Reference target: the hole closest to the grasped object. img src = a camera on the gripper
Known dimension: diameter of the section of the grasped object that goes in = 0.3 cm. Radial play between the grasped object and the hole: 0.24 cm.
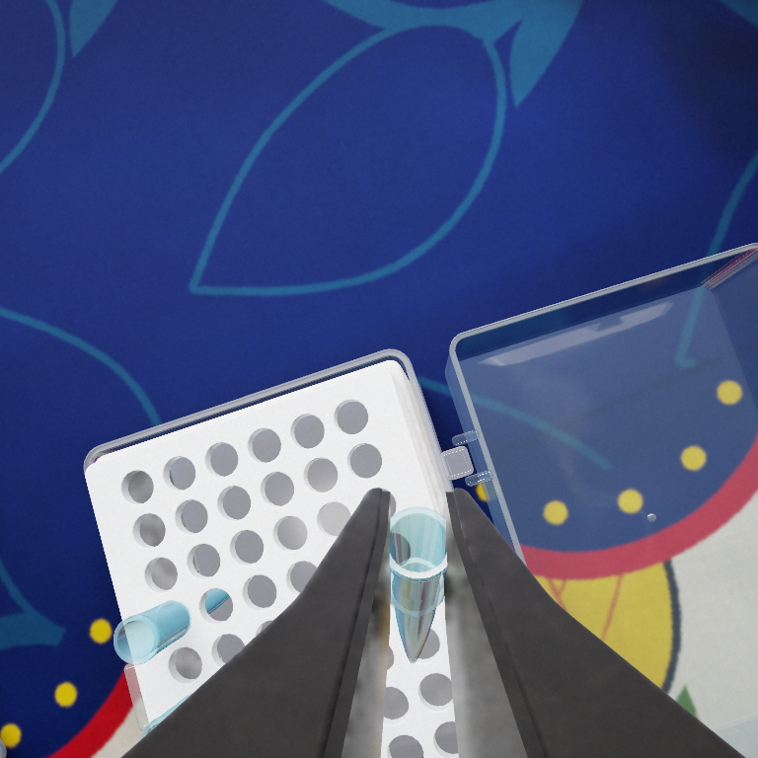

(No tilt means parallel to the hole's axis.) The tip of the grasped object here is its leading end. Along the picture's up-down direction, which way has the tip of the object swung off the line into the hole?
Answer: Downward

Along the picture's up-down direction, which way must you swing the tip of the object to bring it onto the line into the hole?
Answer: Upward

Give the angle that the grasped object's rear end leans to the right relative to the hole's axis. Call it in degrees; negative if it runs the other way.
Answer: 5

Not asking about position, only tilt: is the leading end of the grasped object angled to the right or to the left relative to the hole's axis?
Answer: Left

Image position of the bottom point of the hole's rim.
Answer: (422,663)

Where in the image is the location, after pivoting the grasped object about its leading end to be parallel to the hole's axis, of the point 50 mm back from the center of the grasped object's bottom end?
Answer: (384,748)

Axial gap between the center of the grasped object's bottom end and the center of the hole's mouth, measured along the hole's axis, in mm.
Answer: Can't tell exactly when looking along the axis: about 6 to 25 mm. A look from the side would help.

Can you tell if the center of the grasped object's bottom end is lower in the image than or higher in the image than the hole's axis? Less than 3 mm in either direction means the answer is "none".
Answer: none

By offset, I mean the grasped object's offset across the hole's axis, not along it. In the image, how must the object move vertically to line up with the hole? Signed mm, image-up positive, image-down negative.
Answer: +0.9 mm

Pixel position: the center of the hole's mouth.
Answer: (422,644)

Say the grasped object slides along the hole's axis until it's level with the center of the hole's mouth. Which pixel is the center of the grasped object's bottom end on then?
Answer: (416,649)

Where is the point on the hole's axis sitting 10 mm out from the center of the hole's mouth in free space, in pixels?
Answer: (418,656)

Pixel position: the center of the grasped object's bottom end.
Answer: (412,659)
